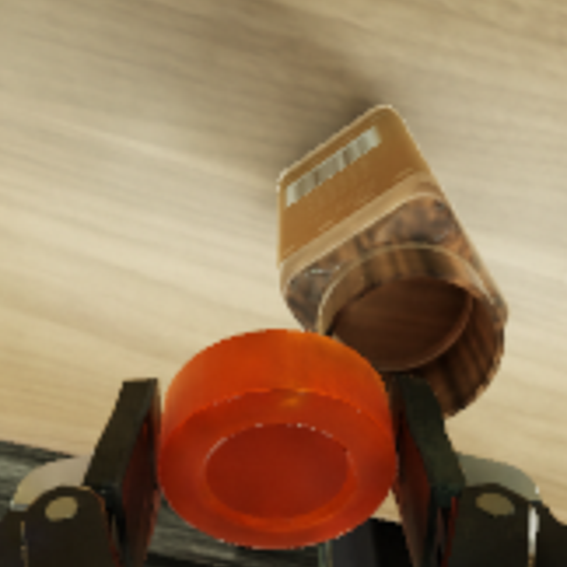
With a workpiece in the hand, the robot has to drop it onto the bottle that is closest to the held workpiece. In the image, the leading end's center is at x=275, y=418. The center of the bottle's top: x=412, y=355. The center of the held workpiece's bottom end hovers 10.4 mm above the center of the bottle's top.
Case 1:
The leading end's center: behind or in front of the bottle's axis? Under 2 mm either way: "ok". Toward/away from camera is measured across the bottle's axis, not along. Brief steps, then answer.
Leading end at x=275, y=418, bottle at x=412, y=355
Gap along the axis ≈ 10.4 mm
Pushed straight on, it lands at x=276, y=389
Its miss has a component of 15.7 px away from the viewer
Scale that way ≈ 4.09 px/mm
Offset = 15.7 / 4.09 = 3.8 mm
Final answer: Behind

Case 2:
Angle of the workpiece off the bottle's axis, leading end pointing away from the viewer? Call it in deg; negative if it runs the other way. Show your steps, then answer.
Leading end at x=275, y=418
10 mm back along its center line: x=277, y=455
If it were straight, that would be at x=275, y=449
The difference has a component of 6.0 px away from the viewer
At about 4.23 px/mm, that's 6.0 / 4.23 = 1.4 mm
Its tail end leans asin(1.4 / 10) = 8° that way, so its leading end points toward the viewer
Final answer: -8

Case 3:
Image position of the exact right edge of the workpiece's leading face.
x=388, y=403

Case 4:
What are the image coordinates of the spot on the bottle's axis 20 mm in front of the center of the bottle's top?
x=428, y=412

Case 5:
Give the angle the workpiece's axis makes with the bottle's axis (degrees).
8°
